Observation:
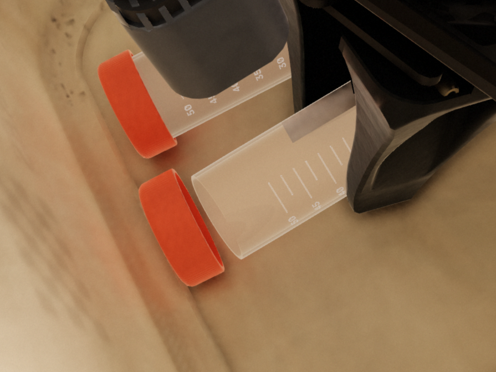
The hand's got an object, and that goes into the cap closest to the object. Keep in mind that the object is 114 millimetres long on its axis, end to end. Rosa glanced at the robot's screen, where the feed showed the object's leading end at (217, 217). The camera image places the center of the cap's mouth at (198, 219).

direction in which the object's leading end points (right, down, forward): [-0.85, 0.51, 0.11]
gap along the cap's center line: 0.0051 m
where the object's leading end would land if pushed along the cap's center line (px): (202, 224)
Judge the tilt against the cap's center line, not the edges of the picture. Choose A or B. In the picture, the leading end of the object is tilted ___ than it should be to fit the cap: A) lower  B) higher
A
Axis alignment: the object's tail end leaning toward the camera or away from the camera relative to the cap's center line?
toward
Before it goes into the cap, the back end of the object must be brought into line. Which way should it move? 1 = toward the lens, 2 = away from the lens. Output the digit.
2
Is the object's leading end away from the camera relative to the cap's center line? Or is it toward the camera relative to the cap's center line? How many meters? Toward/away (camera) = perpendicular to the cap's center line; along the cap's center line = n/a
Can't tell exactly from this view: probably between 0.0140 m toward and 0.0060 m away. A closer look or another angle would help.
